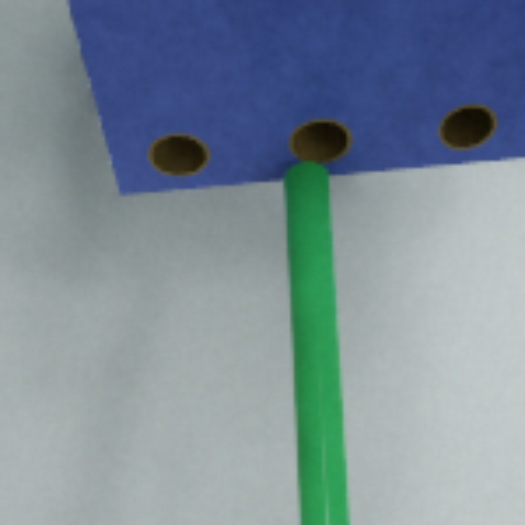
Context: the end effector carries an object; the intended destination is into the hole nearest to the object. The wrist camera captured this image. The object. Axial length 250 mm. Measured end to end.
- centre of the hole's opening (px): [320, 141]
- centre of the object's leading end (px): [306, 178]
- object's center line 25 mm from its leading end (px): [309, 283]
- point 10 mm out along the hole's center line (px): [320, 185]
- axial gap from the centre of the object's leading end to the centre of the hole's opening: 2.5 mm
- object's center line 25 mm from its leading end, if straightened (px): [306, 287]
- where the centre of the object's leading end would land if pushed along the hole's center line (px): [306, 167]

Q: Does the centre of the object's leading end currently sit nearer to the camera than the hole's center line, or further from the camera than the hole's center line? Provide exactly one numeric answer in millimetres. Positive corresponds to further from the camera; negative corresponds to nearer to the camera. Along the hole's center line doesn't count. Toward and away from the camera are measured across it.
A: 6.1

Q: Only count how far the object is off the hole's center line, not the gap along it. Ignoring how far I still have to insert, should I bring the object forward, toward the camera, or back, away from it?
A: I should bring it forward.

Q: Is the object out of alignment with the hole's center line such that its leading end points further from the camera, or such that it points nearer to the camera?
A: further

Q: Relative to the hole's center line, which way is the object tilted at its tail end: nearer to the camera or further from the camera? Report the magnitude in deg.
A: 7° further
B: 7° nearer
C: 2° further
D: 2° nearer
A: D
